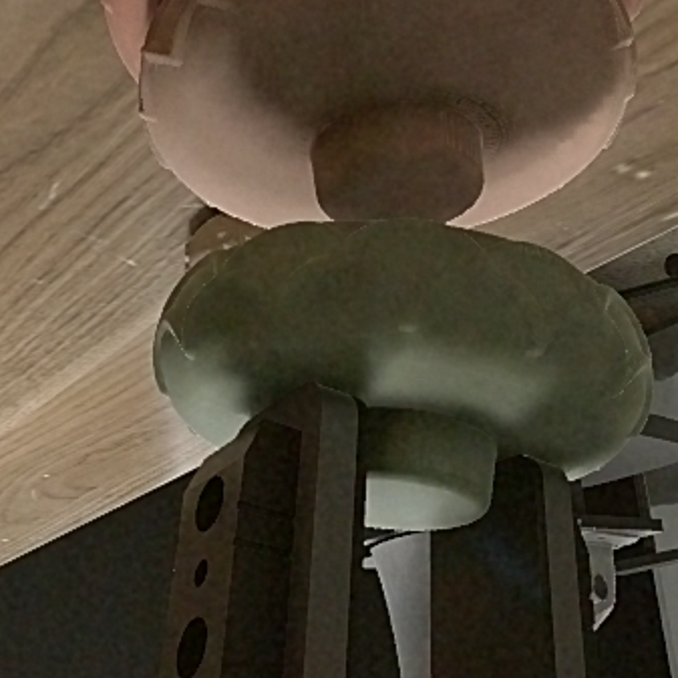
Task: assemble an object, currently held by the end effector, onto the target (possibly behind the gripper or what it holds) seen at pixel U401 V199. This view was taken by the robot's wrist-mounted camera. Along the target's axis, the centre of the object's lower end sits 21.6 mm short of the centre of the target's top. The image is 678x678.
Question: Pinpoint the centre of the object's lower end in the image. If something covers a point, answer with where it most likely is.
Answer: (409, 324)

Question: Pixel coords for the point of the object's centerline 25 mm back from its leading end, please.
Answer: (392, 496)

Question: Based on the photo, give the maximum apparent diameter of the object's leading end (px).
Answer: 451 px

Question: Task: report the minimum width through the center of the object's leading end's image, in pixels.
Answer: 194 px

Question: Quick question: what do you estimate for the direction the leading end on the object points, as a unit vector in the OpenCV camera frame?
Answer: [0.07, -0.90, 0.44]

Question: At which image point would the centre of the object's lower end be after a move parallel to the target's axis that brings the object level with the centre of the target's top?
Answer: (395, 189)

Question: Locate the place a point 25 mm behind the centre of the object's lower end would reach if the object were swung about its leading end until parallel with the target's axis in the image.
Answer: (427, 499)

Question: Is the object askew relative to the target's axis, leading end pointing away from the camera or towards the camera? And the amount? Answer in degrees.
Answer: away, 5 deg

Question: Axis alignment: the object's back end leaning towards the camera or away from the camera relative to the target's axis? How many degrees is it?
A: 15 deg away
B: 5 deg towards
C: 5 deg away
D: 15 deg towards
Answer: B

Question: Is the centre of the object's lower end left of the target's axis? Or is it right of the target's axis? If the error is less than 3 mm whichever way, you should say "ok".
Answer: ok

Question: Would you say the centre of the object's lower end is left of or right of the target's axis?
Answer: left

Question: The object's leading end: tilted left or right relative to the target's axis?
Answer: right

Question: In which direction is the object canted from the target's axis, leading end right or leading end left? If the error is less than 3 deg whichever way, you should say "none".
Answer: right

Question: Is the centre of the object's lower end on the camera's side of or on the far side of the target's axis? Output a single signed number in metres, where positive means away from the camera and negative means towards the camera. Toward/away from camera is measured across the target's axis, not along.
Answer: -0.0034

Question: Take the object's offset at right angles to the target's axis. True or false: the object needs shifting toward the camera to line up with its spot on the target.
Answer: False
